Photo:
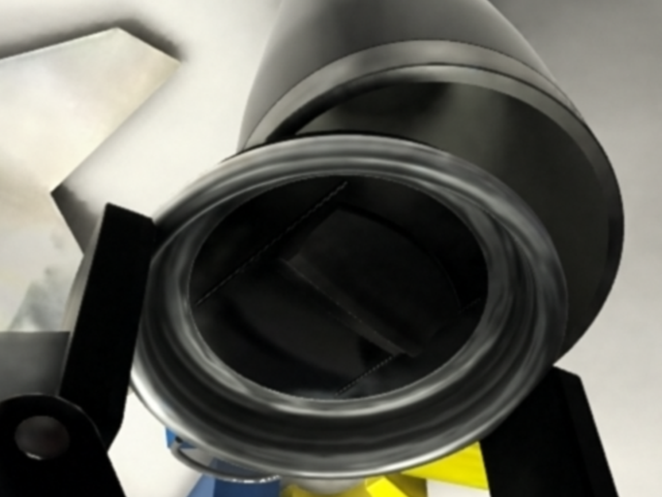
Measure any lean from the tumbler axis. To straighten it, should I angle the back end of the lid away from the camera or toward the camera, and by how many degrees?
Toward the camera, 9 degrees
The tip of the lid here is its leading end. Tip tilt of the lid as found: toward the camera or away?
As found, the tip is tilted 9° toward the camera.
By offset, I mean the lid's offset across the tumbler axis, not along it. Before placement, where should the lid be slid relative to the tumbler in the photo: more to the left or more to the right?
It should be slid more to the right.
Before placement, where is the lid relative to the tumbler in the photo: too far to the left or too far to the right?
It's too far to the left.
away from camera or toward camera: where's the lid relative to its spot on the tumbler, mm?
toward camera, 2 mm
